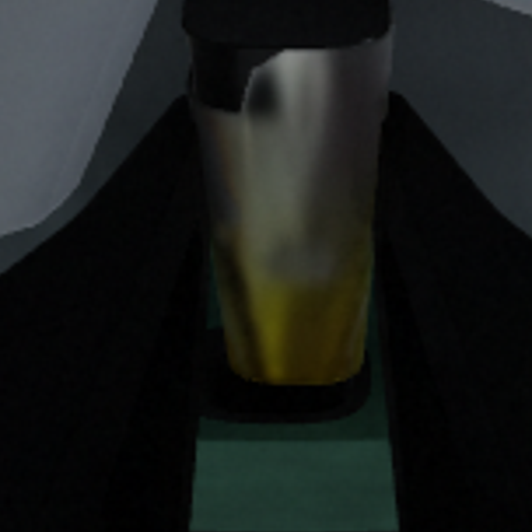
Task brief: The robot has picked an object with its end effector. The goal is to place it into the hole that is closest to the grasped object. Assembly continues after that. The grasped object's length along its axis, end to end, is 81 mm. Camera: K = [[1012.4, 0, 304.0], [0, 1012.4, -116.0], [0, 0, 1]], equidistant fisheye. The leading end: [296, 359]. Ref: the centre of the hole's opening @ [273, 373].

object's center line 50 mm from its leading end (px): [290, 185]
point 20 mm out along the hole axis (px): [266, 318]
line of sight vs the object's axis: 24°
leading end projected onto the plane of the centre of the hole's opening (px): [296, 365]
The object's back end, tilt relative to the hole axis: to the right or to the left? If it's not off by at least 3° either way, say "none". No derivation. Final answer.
none
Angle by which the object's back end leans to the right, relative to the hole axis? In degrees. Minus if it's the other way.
1
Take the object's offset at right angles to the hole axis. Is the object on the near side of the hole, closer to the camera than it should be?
No
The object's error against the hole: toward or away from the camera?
Away
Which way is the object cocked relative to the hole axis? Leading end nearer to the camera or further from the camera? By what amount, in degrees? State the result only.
0°
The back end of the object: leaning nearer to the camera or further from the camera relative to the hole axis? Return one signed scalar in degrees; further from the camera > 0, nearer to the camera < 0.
0
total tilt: 1°
